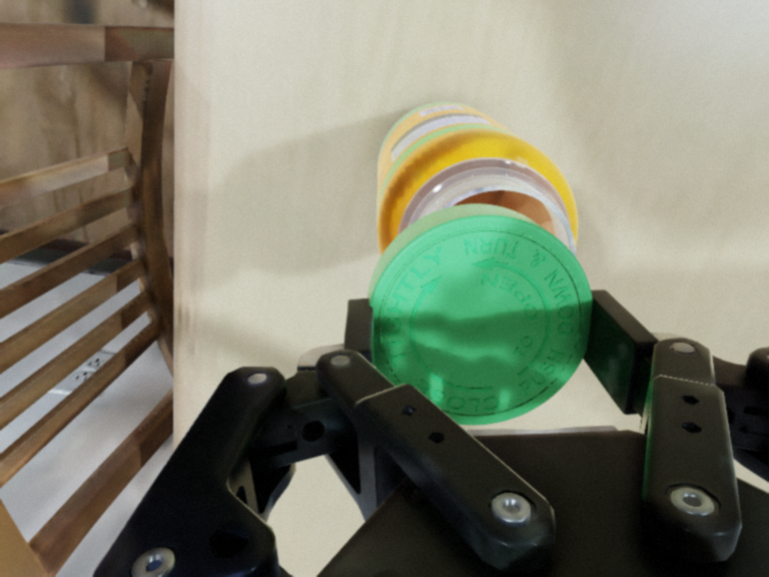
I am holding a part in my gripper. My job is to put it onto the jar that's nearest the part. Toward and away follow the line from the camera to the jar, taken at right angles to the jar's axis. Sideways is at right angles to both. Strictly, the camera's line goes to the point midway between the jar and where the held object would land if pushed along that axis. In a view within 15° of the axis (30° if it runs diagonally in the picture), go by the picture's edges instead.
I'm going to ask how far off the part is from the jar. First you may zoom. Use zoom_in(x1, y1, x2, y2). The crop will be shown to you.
zoom_in(230, 40, 630, 440)
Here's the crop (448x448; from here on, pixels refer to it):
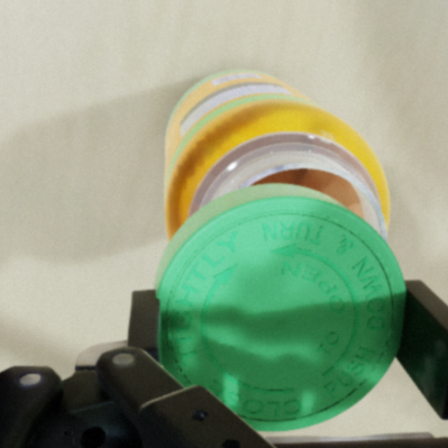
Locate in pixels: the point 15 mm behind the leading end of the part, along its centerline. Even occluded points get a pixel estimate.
[278, 318]
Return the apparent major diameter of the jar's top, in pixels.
184 px
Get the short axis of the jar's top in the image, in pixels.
164 px
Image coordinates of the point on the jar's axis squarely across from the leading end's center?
[312, 286]
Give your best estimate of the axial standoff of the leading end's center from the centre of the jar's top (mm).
25.4 mm
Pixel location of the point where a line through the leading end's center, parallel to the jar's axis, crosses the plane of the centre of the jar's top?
[257, 264]
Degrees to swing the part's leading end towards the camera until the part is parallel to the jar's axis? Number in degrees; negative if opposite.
6
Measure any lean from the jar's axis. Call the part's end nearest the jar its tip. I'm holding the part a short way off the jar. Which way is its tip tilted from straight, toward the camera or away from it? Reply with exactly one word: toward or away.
away
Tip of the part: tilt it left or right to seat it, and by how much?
Right by 4°
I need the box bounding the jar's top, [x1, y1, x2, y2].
[205, 163, 388, 331]
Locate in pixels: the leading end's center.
[268, 298]
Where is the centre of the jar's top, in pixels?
[296, 253]
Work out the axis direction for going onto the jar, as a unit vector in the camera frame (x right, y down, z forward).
[0.00, -0.43, 0.90]
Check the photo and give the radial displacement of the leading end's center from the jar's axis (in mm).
13.5 mm
